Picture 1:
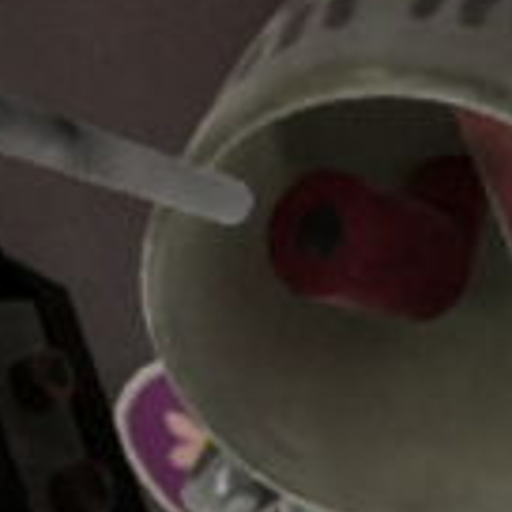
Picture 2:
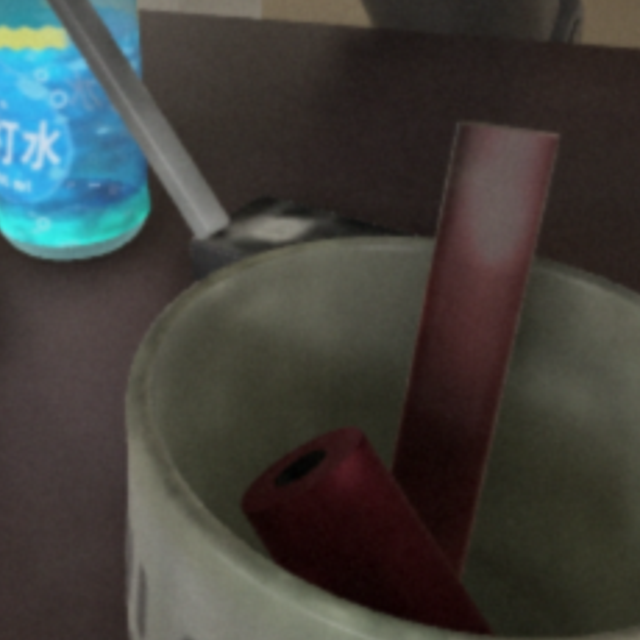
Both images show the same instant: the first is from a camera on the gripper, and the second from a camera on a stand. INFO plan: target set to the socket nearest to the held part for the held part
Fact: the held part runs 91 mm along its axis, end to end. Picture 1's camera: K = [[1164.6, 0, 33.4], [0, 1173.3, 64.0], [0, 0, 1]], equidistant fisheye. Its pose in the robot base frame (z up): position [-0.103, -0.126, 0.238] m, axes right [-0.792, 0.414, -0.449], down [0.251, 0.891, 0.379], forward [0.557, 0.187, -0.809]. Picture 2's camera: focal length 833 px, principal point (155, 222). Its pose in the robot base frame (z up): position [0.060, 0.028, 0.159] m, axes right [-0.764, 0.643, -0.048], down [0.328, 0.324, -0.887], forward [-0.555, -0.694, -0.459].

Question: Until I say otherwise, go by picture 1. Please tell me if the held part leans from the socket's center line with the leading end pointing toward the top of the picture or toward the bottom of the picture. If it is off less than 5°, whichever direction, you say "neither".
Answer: neither
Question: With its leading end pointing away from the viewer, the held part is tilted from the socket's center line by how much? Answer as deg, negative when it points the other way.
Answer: 1
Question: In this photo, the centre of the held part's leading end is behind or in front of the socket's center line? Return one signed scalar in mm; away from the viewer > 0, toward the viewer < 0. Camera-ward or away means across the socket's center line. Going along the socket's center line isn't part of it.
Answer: -9.6
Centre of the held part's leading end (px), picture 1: (236, 204)
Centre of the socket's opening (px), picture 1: (319, 232)
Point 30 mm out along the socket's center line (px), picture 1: (226, 201)
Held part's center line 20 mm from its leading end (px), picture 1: (156, 176)
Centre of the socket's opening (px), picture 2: (300, 467)
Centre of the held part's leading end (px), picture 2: (215, 232)
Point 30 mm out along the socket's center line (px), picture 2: (201, 314)
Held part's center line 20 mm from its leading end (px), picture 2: (152, 133)
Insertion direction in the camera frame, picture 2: [0.54, 0.84, -0.05]
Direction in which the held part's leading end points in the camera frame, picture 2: [0.53, 0.84, -0.06]
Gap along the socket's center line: 40.2 mm
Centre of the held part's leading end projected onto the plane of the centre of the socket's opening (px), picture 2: (347, 434)
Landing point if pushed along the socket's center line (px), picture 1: (362, 245)
